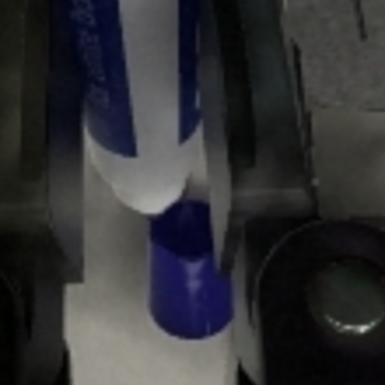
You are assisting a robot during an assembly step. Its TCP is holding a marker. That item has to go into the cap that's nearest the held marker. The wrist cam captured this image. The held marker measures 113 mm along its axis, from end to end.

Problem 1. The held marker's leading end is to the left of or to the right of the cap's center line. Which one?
left
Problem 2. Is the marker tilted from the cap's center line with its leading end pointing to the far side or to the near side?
far side
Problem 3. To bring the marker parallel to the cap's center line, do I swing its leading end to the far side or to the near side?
near side
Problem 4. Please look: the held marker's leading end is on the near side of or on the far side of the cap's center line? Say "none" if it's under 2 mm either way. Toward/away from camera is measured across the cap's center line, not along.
none
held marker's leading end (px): (153, 214)
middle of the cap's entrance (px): (189, 228)
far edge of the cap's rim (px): (187, 202)
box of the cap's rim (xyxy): [154, 202, 225, 255]
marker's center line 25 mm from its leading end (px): (147, 142)
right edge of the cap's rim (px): (225, 226)
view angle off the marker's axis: 26°
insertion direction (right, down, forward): [0.07, 0.77, 0.63]
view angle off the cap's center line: 42°
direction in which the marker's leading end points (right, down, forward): [0.06, 0.54, 0.84]
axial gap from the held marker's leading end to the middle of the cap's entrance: 4.6 mm
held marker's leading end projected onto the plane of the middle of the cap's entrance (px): (155, 230)
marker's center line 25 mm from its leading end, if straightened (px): (145, 106)
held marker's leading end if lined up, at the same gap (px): (189, 211)
